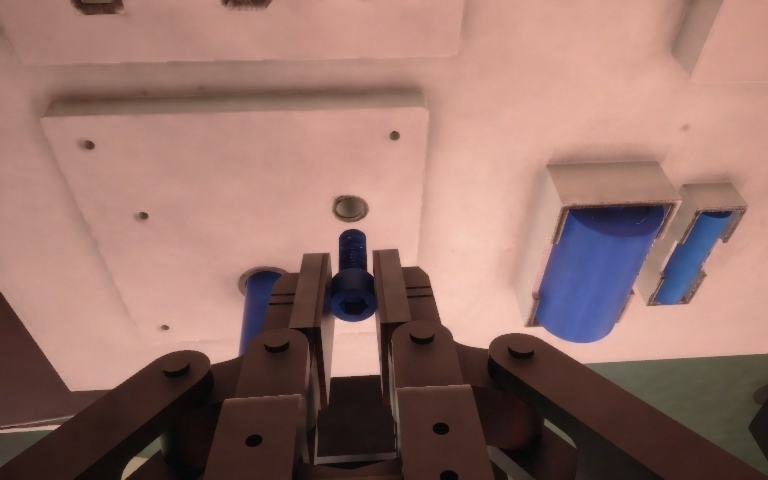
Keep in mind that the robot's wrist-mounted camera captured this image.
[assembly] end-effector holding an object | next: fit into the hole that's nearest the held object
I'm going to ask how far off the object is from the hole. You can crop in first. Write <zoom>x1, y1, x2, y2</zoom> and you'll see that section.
<zoom>200, 110, 440, 350</zoom>
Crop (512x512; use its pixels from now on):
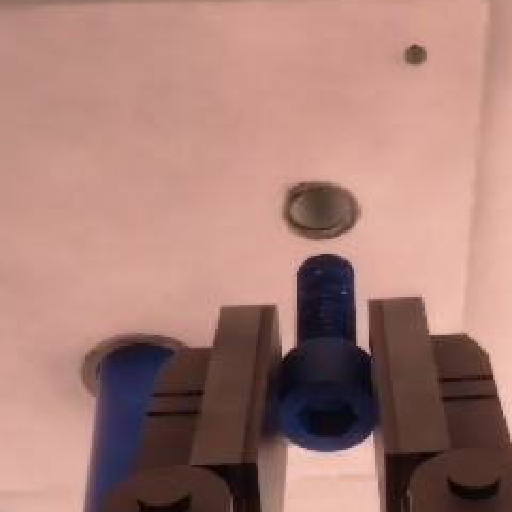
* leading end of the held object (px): (325, 274)
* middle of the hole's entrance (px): (319, 211)
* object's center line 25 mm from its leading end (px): (327, 400)
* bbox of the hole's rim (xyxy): [291, 190, 347, 231]
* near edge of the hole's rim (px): (318, 190)
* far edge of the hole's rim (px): (320, 231)
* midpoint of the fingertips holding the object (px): (327, 395)
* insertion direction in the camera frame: [-0.07, -0.71, 0.70]
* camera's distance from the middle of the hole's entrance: 19.9 cm
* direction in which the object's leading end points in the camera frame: [-0.05, -0.63, 0.78]
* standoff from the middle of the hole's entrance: 23.3 mm
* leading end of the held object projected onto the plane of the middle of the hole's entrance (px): (319, 165)
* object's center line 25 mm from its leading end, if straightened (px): (332, 416)

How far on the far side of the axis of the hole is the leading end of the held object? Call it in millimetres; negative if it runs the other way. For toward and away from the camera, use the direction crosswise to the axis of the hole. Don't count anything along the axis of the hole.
-9.5

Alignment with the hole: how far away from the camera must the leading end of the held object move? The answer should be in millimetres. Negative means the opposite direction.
+9.5

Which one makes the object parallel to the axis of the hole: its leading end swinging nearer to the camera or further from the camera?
nearer

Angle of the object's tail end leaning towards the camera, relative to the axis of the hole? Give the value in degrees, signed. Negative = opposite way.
+7
